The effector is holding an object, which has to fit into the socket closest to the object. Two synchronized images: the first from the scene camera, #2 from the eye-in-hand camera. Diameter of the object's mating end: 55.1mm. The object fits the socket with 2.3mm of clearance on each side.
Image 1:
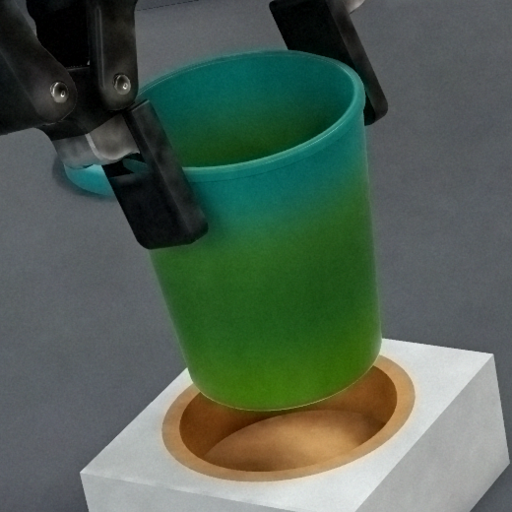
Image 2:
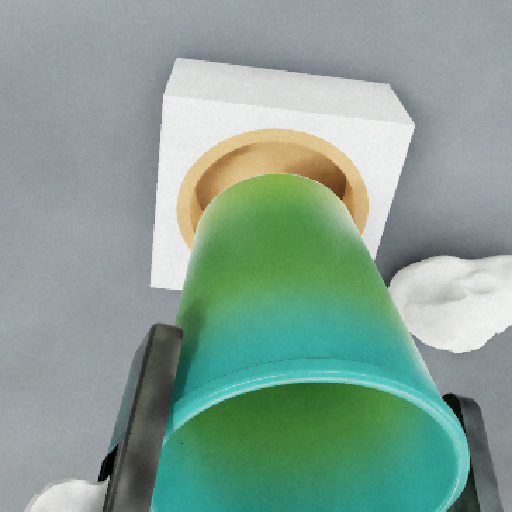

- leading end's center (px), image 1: [286, 361]
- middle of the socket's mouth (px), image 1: [287, 410]
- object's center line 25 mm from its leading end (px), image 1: [270, 281]
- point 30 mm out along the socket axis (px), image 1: [269, 315]
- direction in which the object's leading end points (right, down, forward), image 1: [0.18, 0.84, 0.51]
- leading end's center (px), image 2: [274, 236]
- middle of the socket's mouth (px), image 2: [272, 213]
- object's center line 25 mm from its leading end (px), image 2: [280, 293]
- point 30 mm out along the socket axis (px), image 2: [276, 273]
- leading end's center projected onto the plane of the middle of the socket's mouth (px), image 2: [272, 208]
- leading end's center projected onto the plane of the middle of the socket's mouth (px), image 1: [296, 411]
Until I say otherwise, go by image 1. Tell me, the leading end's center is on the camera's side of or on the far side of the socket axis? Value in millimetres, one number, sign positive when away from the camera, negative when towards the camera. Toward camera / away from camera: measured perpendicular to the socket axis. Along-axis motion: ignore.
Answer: -1
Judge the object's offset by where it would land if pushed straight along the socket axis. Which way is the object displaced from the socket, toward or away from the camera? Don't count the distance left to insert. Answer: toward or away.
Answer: toward
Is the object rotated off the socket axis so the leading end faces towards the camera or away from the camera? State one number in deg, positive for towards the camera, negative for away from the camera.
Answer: -1
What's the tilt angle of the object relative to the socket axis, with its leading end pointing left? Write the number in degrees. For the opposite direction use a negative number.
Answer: -1
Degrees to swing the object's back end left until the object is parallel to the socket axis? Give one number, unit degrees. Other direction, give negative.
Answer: -1
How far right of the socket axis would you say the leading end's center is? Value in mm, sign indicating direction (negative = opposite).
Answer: 2
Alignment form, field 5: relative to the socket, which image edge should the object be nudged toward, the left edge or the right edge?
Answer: Left edge
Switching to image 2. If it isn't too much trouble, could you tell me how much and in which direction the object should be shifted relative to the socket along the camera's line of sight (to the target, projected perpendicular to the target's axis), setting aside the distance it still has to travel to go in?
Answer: 2 mm away from the camera
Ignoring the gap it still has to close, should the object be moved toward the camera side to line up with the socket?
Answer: No
